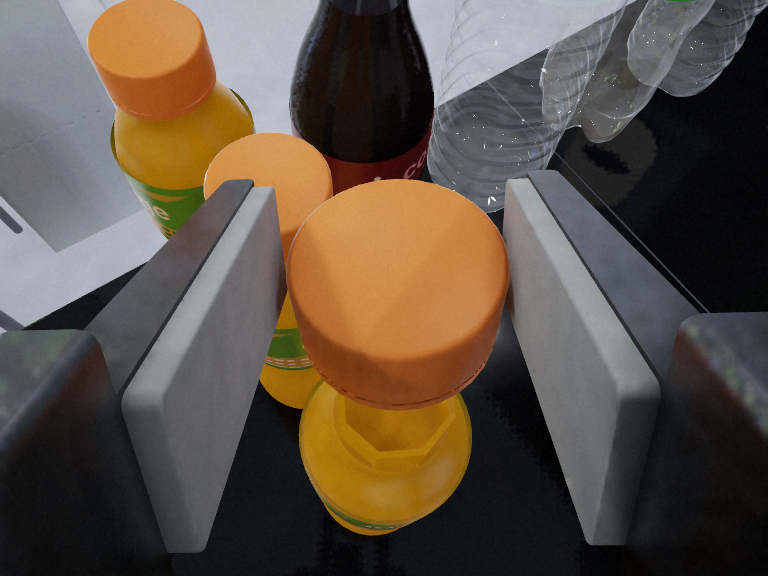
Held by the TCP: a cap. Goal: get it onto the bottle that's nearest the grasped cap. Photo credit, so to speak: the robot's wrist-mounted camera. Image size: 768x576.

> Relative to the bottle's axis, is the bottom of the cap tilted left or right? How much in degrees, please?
Right, 6°
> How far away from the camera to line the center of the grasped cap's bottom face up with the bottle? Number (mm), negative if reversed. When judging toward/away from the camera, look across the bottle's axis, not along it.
-4
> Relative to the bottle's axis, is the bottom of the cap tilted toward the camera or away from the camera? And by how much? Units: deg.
Toward, 7°
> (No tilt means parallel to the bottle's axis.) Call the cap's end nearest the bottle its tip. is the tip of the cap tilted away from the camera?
no
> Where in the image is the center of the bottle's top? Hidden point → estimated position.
(395, 398)
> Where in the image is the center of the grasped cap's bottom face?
(398, 318)
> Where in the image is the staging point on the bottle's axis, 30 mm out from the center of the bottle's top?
(408, 355)
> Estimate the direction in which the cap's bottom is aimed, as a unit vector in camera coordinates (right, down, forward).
[0.03, 0.53, 0.85]
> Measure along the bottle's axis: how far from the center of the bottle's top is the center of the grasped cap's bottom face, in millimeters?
Can't tell exactly from nearly end-on: probably 25 to 39 mm. A side view would help.
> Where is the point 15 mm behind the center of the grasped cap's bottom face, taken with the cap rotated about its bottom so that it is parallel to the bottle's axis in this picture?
(406, 280)
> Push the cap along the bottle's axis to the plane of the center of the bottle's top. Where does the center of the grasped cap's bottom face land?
(386, 376)
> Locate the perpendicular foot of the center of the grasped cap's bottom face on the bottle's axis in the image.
(410, 346)
